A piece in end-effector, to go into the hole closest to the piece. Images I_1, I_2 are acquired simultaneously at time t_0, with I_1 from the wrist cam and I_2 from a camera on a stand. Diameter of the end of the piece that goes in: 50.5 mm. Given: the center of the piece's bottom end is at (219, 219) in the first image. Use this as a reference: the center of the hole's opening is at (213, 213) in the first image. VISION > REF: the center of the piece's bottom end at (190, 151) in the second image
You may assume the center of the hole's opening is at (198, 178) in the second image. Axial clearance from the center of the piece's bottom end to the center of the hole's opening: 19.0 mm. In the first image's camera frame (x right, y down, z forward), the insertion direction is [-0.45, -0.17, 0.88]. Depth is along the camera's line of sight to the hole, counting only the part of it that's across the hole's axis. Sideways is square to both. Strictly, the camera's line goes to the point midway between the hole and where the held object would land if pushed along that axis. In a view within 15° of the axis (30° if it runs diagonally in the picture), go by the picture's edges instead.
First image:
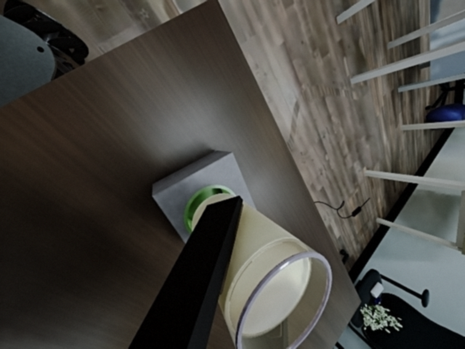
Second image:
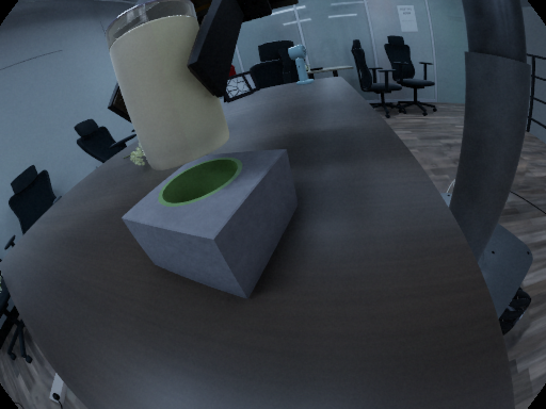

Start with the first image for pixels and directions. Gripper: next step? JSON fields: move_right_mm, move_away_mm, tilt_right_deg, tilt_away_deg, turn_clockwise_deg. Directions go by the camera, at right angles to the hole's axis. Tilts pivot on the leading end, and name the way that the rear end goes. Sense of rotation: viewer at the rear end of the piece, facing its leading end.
{"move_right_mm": -0.2, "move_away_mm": 2.4, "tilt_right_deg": 1, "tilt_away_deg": 0, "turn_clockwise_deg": 0}
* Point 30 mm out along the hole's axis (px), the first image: (226, 227)
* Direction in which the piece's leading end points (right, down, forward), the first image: [-0.43, -0.19, 0.89]
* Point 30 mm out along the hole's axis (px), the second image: (180, 134)
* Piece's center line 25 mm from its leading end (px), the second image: (176, 111)
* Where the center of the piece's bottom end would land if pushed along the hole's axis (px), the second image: (201, 178)
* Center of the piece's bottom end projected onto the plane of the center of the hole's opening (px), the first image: (212, 211)
